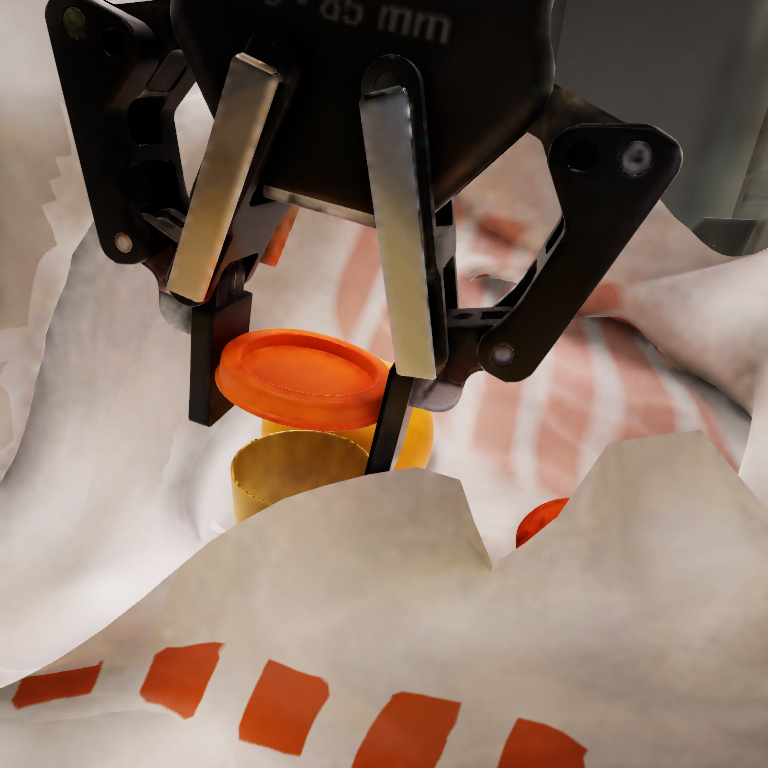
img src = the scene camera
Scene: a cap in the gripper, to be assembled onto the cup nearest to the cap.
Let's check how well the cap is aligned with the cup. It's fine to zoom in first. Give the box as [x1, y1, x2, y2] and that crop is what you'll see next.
[140, 290, 420, 570]
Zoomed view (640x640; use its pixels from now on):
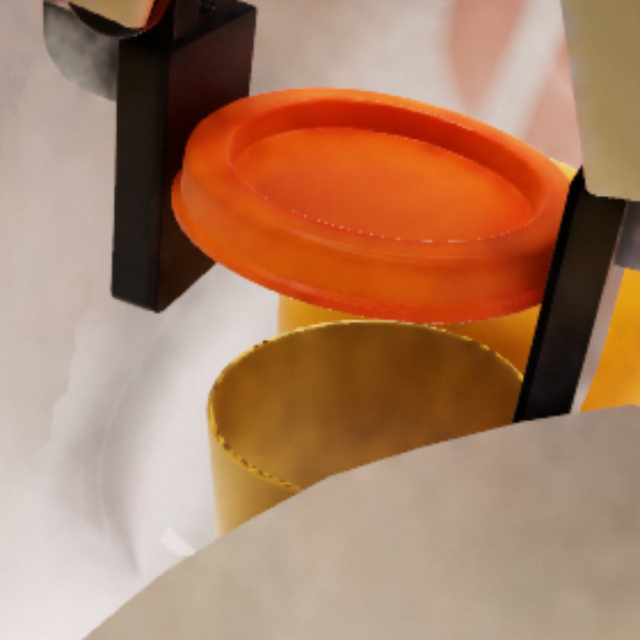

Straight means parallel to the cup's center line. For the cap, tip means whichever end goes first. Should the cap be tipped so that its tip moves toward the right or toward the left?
Its tip should move toward the right.

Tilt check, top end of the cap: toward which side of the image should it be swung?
Left

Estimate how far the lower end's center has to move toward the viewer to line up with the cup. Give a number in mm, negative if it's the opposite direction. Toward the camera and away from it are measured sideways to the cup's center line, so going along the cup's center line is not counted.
-0.8

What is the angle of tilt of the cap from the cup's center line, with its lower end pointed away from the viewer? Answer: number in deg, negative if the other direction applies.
2

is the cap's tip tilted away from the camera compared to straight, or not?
yes

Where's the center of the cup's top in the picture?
[375, 398]

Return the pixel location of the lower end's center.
[381, 217]

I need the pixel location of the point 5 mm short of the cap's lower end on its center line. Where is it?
[386, 182]

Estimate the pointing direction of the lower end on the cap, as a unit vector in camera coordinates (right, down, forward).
[-0.19, 0.89, 0.41]

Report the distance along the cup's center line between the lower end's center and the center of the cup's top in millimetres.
28.1 mm

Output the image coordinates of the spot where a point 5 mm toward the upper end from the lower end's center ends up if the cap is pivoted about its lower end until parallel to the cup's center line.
[382, 181]

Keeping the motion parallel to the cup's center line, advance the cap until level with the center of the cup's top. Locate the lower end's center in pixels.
[378, 401]
